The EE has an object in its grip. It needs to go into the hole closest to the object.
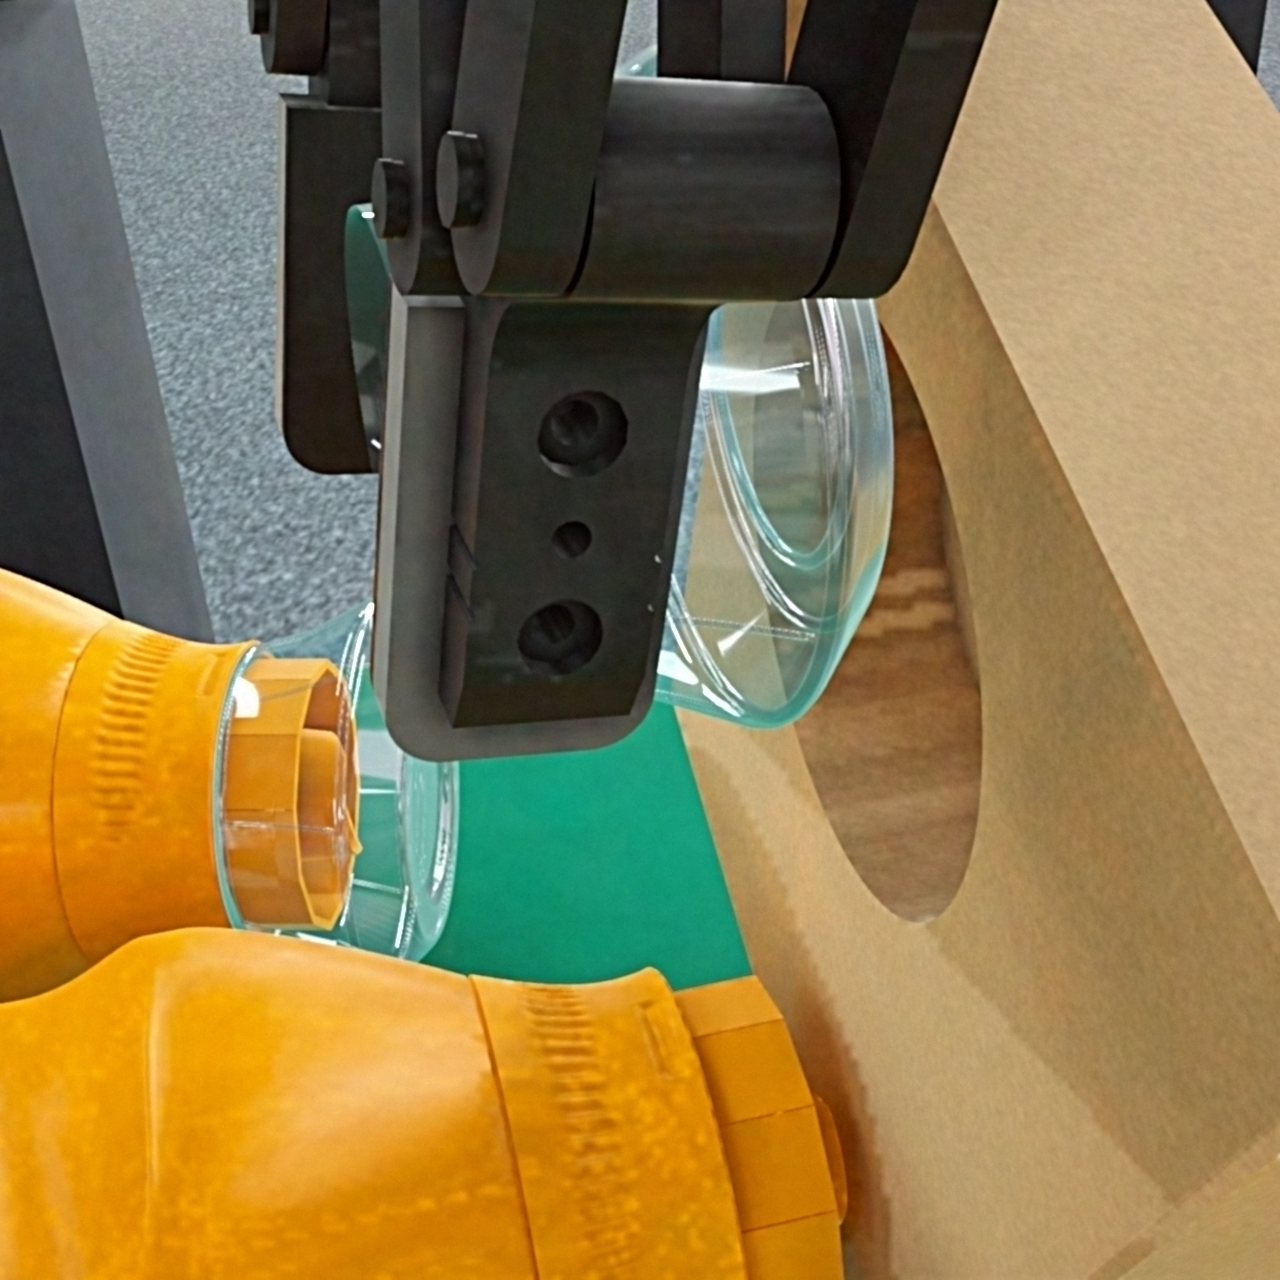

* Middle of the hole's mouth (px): (848, 599)
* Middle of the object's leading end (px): (787, 383)
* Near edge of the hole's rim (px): (971, 606)
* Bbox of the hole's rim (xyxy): [753, 270, 982, 922]
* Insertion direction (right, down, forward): [0.97, -0.17, 0.18]
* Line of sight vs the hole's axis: 73°
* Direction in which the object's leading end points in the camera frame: [0.95, -0.19, 0.24]
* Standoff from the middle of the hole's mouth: 4.0 mm
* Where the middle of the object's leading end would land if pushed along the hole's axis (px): (827, 377)
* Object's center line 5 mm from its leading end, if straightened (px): (737, 390)
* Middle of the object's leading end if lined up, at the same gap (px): (810, 606)

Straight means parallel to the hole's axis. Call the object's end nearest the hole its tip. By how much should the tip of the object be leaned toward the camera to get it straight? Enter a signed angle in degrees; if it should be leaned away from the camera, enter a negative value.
4°

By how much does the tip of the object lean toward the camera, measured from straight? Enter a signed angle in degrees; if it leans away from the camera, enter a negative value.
-4°

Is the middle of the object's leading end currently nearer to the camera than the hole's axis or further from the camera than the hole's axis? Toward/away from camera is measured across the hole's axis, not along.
Nearer

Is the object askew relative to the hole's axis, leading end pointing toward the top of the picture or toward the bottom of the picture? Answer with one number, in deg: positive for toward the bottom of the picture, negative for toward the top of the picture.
-1

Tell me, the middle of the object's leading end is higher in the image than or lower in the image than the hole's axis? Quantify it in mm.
21.8 mm higher
